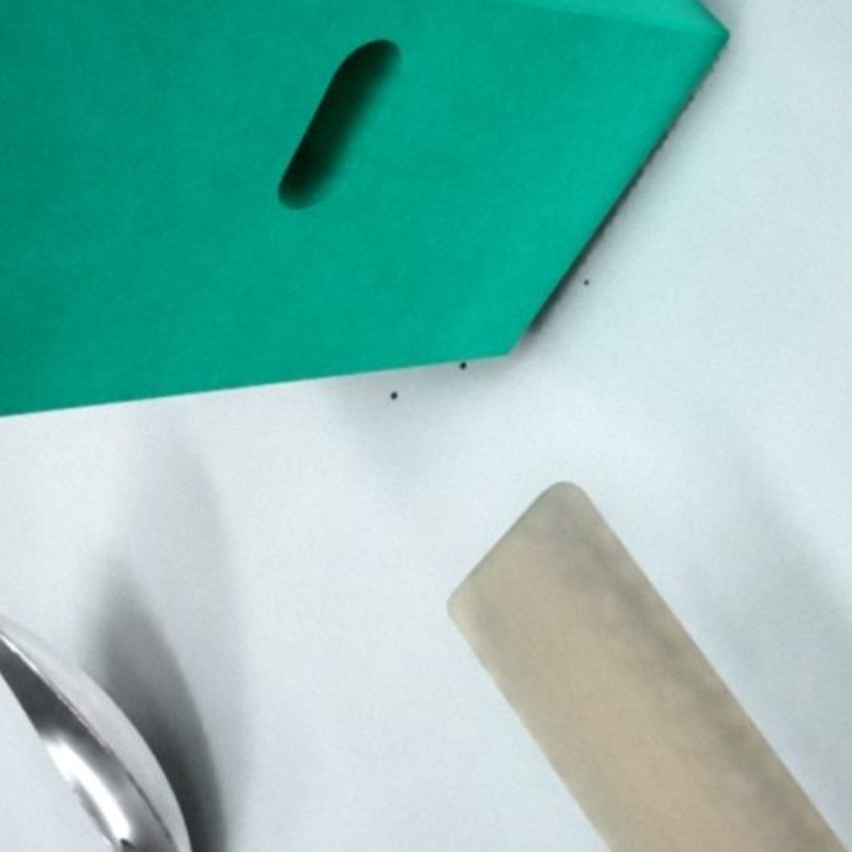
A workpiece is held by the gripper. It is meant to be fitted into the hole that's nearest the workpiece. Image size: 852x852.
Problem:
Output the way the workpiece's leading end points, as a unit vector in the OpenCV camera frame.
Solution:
[-0.57, -0.77, 0.29]
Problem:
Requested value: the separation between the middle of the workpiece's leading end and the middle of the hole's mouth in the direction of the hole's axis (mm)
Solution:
29
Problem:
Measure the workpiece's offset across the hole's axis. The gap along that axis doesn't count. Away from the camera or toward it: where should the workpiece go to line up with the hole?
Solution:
Toward it
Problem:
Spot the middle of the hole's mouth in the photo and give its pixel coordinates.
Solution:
(339,128)
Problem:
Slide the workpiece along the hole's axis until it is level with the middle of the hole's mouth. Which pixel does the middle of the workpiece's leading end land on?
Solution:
(278,222)
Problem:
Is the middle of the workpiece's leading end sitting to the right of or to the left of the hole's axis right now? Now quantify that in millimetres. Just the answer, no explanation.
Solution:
7 mm left
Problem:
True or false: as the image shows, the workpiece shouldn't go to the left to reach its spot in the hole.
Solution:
True
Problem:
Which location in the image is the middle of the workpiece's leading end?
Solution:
(503,540)
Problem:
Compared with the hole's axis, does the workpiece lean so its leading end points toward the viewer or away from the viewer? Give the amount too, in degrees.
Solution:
4° toward
